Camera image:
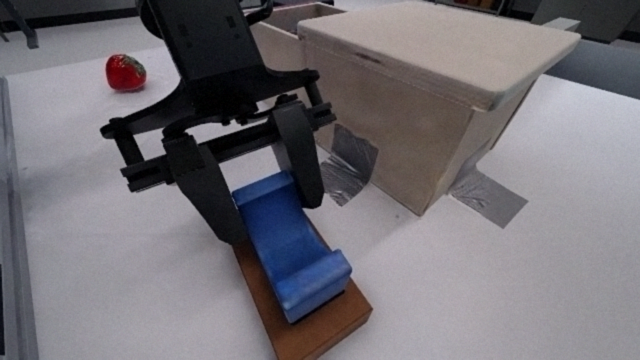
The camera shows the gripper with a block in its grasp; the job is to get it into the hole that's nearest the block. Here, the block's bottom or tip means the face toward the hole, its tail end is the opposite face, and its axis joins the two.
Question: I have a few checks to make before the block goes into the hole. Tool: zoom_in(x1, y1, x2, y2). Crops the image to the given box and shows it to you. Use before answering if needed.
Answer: zoom_in(190, 100, 450, 360)
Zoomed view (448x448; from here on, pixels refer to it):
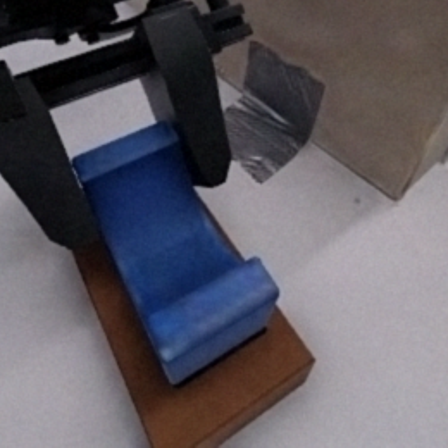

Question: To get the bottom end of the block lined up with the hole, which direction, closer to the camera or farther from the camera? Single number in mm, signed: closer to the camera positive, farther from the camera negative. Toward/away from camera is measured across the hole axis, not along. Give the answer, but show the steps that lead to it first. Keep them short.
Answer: Bottom at (171, 261), hole at (175, 273)
Gap along the axis ≈ 11.7 mm
Pushed straight in, it lands at (174, 280)
Its miss has a component of 6.6 px closer to the camera
Scale that way ≈ 2.85 px/mm
Offset = 6.6 / 2.85 = 2.3 mm
Final answer: -2.3

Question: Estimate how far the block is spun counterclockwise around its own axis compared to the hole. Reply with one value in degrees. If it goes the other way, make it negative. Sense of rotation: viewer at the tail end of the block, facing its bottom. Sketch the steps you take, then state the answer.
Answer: Across its bottom, its midline runs from (126, 286) to (214, 238)
Matched to the hole, that would run from (126, 286) to (213, 238)
So it's rolled about 1° clockwise
Final answer: -1

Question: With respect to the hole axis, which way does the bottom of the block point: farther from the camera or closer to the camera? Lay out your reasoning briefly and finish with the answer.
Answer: If it were straight, the block would be seen about 29° from end-on
It's seen about 22° from end-on
Its tail end leans 29 - 22 = 7° closer to the camera, so its bottom points farther from the camera
Final answer: farther
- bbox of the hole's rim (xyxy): [96, 189, 268, 391]
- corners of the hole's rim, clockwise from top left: (96, 224), (174, 189), (268, 330), (176, 391)
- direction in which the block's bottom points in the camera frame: [-0.04, 0.61, 0.79]
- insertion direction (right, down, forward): [-0.02, 0.71, 0.71]
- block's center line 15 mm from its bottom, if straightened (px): (168, 234)
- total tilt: 7 degrees
